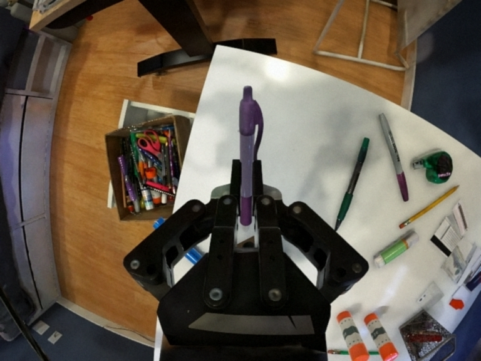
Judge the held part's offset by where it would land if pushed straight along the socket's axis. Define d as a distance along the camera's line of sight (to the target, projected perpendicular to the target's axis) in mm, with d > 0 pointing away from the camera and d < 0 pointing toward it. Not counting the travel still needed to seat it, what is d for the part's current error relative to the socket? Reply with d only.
-2.6

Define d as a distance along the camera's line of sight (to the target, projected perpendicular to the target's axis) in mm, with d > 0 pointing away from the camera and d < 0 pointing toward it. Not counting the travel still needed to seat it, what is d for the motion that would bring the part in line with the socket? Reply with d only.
2.6

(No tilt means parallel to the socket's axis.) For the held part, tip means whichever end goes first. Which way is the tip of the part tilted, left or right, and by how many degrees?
Left, 5 degrees

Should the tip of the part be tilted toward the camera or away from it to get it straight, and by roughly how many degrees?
Toward the camera, 8°

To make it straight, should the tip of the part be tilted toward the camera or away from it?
The tip should be tilted 8° toward the camera.
